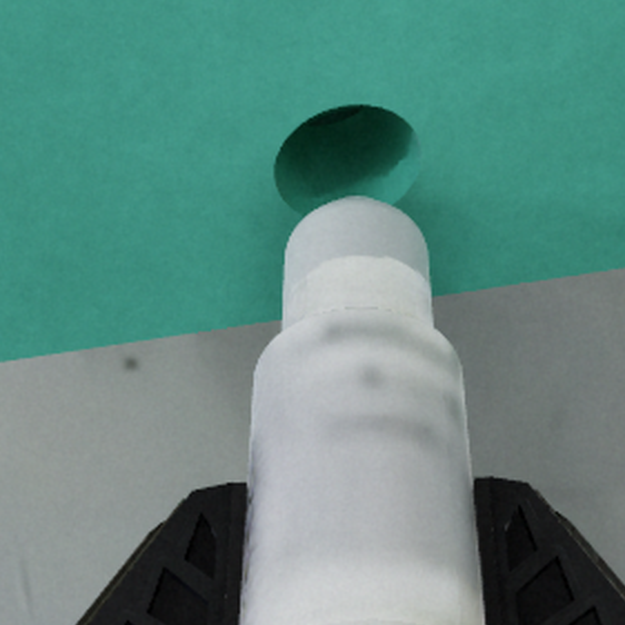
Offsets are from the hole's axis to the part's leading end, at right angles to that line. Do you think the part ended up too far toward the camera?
No
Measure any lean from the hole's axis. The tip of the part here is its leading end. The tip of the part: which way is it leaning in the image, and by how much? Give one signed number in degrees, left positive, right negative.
-10°
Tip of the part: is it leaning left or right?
Right.
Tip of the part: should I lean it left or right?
Left.
